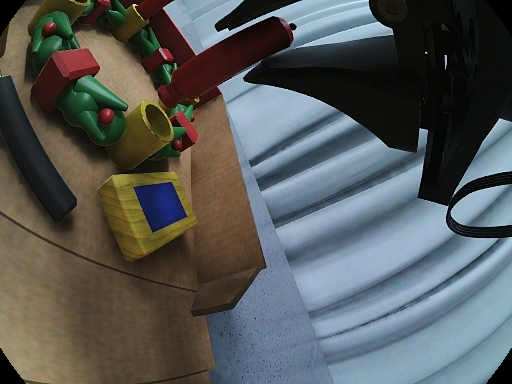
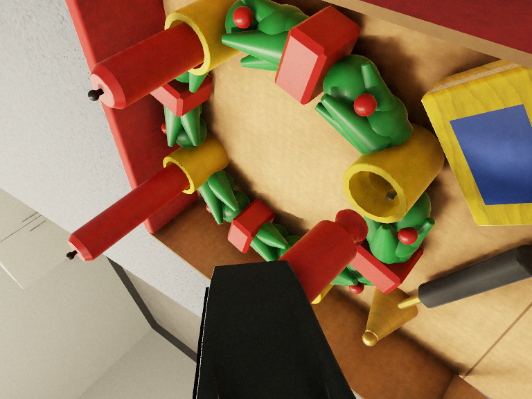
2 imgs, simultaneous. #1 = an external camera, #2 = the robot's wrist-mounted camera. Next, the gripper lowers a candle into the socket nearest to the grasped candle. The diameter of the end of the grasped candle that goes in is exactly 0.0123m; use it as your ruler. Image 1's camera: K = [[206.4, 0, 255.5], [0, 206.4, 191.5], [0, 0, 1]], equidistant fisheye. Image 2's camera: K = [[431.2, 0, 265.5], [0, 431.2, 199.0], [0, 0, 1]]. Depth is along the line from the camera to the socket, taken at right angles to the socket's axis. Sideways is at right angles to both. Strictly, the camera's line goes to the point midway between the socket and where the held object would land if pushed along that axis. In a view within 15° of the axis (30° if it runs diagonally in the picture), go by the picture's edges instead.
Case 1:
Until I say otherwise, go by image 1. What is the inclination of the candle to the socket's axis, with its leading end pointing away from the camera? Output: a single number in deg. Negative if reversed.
-3

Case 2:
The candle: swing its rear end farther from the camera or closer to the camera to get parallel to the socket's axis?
closer

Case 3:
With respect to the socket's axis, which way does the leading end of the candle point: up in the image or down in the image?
down

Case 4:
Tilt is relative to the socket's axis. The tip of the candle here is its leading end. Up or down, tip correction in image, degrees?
Up 2°

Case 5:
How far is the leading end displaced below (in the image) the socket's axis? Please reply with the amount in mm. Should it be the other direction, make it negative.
-6.3

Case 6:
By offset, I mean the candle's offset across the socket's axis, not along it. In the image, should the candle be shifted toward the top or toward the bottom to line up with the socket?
Toward the bottom

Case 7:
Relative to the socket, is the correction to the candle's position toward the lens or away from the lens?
Away from the lens

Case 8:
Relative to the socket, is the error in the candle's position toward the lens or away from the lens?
Toward the lens
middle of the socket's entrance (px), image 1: [158, 120]
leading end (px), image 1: [164, 99]
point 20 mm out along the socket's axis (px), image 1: [193, 96]
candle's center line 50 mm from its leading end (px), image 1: [263, 39]
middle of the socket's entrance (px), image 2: [373, 194]
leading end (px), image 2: [354, 222]
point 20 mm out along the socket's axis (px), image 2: [339, 231]
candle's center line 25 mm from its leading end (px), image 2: [305, 269]
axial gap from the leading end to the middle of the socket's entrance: 8.9 mm
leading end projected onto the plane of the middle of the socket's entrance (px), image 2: [368, 206]
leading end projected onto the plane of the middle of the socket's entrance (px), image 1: [150, 110]
